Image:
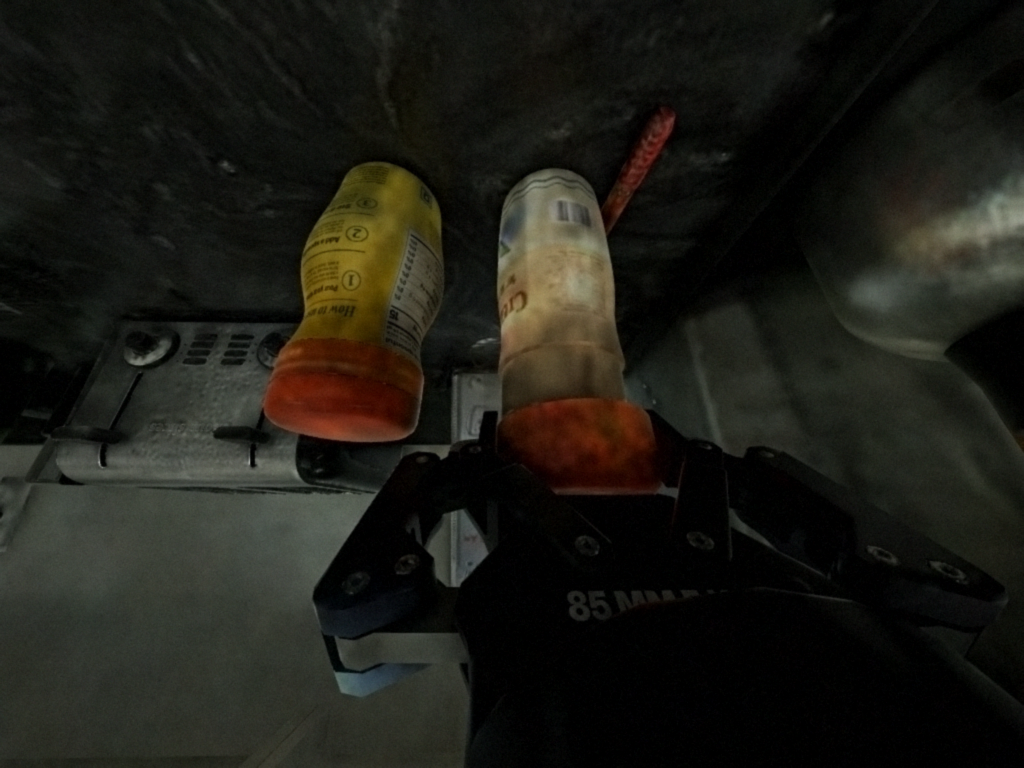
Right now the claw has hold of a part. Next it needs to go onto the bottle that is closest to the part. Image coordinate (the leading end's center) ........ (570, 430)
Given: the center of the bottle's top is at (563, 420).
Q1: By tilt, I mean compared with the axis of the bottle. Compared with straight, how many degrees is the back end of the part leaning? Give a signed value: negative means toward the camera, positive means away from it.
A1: -5°

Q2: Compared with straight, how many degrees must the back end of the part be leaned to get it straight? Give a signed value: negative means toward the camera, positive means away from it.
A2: +5°

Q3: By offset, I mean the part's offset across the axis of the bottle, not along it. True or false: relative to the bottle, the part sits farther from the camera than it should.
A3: False

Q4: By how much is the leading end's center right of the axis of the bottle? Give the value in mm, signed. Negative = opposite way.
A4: 3

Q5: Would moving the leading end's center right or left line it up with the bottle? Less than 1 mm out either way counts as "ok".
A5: left

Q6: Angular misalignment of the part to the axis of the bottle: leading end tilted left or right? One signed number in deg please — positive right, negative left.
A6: -2
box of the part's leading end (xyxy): [495, 397, 649, 451]
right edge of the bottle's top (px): (628, 416)
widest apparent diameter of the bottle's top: 126 px
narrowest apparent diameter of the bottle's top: 35 px
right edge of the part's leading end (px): (648, 424)
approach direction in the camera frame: [0.00, -0.92, 0.39]
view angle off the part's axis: 70 degrees

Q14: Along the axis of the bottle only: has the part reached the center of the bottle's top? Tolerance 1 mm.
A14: no
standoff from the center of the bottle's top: 10 mm
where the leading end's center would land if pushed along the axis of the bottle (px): (568, 412)
